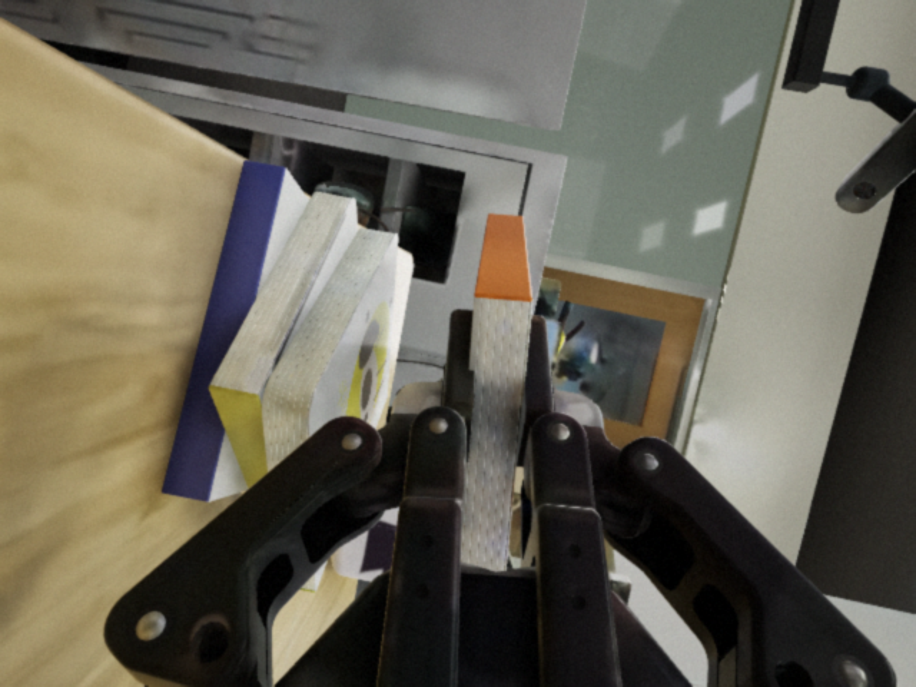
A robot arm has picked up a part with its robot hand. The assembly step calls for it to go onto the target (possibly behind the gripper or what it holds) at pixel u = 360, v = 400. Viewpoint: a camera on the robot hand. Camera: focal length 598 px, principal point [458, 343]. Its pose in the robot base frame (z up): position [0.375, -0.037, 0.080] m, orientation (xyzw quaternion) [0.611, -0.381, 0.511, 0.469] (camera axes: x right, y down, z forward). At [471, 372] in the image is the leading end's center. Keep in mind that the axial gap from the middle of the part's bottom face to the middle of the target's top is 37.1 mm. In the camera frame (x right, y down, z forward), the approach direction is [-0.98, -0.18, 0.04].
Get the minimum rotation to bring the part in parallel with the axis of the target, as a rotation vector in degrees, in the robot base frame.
[3, -6, 0]

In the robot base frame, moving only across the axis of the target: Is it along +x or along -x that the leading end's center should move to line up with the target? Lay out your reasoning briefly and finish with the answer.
Move toward the bottom of the picture ≈ 16.5 mm, along [-0.98, -0.18, 0.00]
Move to the far side ≈ 12.8 mm, along [0.18, -0.98, 0.00]
x: 16.5 × -0.98 + 12.8 × 0.18 = -13.9 mm
So: -x

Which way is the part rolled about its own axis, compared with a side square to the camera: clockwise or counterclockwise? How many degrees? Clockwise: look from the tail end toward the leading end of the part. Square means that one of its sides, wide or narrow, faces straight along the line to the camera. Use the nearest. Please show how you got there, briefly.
Across its leading end, its midline runs from [464, 482] to [478, 243]
Square to the camera, that would run from [461, 505] to [480, 242]
So it's rolled about 26° counterclockwise
So: Counterclockwise, 26 degrees

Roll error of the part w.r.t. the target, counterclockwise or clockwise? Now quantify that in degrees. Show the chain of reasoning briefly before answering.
Across its leading end, its midline runs from [464, 482] to [478, 243]
Matched to the target, that would run from [466, 460] to [476, 257]
So it's rolled about 15° clockwise
So: Clockwise, 15 degrees

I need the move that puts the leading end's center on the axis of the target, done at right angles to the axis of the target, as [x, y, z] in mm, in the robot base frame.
[-13.9, -15.6, 0.0]

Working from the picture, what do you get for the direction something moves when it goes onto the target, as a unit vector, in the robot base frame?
[0.00, 0.00, -1.00]

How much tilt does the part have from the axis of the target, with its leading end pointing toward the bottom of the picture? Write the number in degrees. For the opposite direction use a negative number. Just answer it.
6

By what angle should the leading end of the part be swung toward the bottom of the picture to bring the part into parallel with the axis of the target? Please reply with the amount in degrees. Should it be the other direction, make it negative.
-6

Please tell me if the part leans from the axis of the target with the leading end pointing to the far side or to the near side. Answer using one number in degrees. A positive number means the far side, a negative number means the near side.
1
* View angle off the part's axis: 88 degrees
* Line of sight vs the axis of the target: 80 degrees
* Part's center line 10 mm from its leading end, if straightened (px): [500, 378]
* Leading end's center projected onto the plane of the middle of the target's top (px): [363, 352]
